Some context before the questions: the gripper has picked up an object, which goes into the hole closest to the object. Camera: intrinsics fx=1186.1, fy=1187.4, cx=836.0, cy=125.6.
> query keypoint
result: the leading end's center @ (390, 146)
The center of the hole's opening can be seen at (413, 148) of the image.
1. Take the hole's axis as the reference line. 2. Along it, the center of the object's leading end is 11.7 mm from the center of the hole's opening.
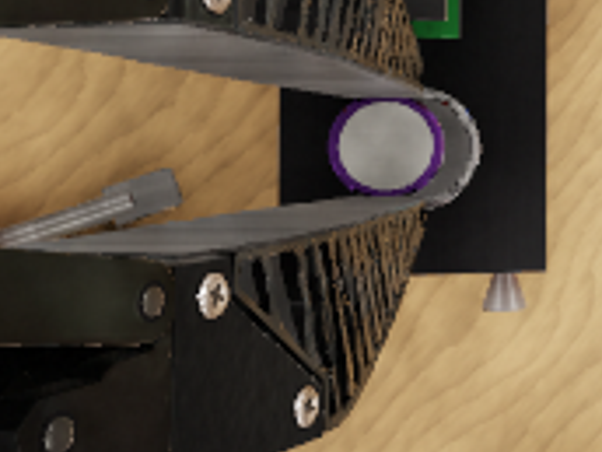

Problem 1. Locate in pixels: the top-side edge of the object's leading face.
(390, 94)

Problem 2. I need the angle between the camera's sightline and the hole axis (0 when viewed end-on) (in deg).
4

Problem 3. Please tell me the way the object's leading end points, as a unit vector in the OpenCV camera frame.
[-0.30, 0.03, 0.95]

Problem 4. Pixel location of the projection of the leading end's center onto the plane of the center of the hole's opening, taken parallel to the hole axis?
(396, 145)

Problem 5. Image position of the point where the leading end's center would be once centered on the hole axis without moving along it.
(408, 149)

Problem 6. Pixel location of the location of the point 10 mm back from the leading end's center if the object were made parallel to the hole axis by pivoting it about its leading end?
(384, 147)

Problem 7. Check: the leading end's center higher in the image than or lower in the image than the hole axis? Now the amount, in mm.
0.6 mm higher

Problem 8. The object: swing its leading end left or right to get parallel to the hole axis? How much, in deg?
2° right

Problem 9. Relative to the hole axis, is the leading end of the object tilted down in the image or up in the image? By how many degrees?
1° down
